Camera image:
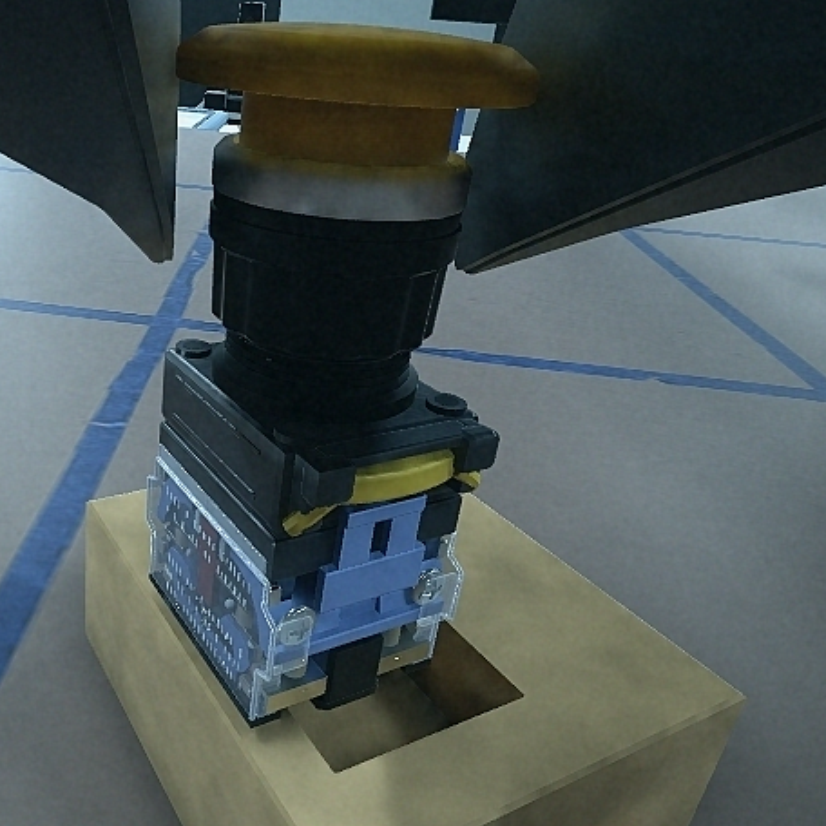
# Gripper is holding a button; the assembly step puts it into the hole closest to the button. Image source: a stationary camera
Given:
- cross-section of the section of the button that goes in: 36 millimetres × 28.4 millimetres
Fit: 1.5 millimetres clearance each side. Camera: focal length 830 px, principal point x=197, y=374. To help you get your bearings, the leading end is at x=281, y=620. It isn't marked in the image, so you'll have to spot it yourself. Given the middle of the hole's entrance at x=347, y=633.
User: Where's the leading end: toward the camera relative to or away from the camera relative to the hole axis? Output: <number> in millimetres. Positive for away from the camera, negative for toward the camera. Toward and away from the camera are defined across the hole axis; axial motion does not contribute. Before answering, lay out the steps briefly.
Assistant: Leading end at x=281, y=620, hole at x=347, y=633
Gap along the axis ≈ 2.3 mm
Pushed straight in, it lands at x=279, y=632
Its miss has a component of 13.2 px toward the camera
Scale that way ≈ 4.67 px/mm
Offset = 13.2 / 4.67 = 2.8 mm
=> -2.8
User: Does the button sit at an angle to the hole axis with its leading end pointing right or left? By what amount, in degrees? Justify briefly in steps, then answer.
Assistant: Leading end at x=281, y=620
50 mm back along its center line: x=323, y=290
If it were straight, that would be at x=324, y=293
The difference has a component of 2.1 px left
At about 8.41 px/mm, that's 2.1 / 8.41 = 0.2 mm
Its upper end leans asin(0.2 / 50) = 0° that way
=> 0°
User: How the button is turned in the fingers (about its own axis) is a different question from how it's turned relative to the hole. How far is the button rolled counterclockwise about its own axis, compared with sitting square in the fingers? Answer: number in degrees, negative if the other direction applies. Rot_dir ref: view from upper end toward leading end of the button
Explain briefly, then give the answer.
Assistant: Across its leading end, its midline runs from x=194, y=646 to x=360, y=597
Square in the fingers, that would run from x=184, y=617 to x=377, y=623
So it's rolled about 25° counterclockwise
=> 25
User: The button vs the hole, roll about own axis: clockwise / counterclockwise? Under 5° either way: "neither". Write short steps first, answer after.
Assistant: Across its leading end, its midline runs from x=194, y=646 to x=360, y=597
Matched to the hole, that would run from x=193, y=646 to x=360, y=597
So it's rolled about 0°
=> neither
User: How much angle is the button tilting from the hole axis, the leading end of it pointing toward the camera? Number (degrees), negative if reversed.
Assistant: 1
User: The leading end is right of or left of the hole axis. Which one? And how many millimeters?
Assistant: Left, 9.6 mm
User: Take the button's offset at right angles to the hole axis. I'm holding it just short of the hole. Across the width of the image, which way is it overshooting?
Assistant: To the left.
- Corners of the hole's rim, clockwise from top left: x=194, y=579, x=356, y=536, x=525, y=696, x=334, y=774
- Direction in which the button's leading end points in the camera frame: [-0.06, 0.91, 0.40]
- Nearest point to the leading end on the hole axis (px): x=349, y=621
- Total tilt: 1°
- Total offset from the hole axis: 10.0 mm
